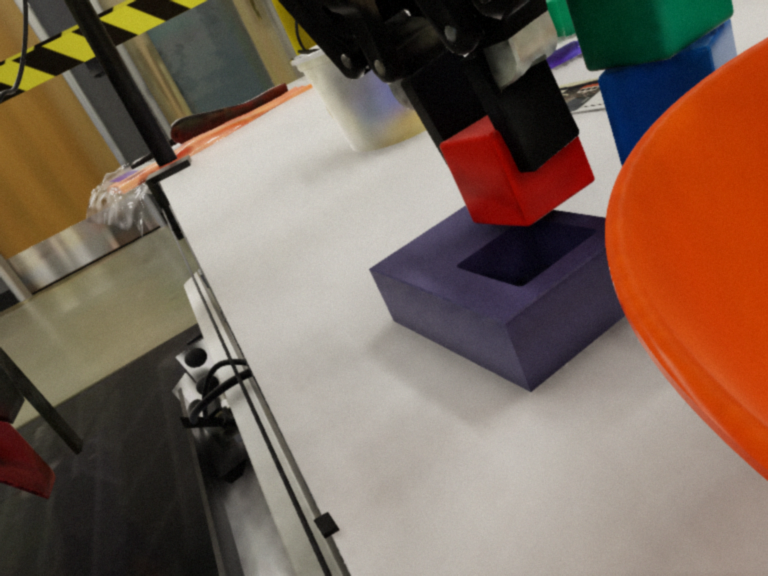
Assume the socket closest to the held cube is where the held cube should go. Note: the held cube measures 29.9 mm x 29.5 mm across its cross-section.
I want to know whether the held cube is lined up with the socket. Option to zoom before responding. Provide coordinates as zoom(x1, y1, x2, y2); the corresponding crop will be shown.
zoom(410, 40, 670, 300)
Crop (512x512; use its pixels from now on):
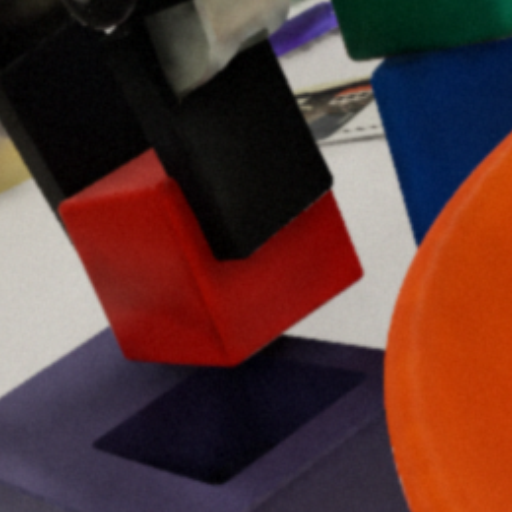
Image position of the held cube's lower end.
(241, 322)
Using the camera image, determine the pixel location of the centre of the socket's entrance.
(223, 412)
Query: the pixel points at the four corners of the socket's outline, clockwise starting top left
(87, 446), (228, 348), (373, 374), (218, 488)
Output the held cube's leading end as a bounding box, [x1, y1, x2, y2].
[123, 276, 369, 371]
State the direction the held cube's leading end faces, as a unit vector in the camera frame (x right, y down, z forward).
[0.44, 0.84, 0.33]
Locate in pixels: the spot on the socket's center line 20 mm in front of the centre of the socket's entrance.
(182, 295)
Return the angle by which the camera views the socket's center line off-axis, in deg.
64
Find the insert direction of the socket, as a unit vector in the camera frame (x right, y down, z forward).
[0.39, 0.82, 0.42]
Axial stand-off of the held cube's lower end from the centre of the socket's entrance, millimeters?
4.3 mm
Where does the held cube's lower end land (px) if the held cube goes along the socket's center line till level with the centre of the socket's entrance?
(248, 344)
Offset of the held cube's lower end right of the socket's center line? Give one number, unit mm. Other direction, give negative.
6.9
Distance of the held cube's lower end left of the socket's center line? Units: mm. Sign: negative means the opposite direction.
-6.9
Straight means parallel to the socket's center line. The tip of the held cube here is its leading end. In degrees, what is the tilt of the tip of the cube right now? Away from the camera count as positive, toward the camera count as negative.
-5°
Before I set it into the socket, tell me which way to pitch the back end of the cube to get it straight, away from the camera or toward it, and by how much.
Toward the camera by 5°
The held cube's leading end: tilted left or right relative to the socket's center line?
right
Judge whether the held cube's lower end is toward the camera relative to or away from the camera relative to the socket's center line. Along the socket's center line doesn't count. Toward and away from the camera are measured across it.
away
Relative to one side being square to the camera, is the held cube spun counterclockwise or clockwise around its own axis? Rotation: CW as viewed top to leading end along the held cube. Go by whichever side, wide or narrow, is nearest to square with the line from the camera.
counterclockwise
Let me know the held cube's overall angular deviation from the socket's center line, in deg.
6
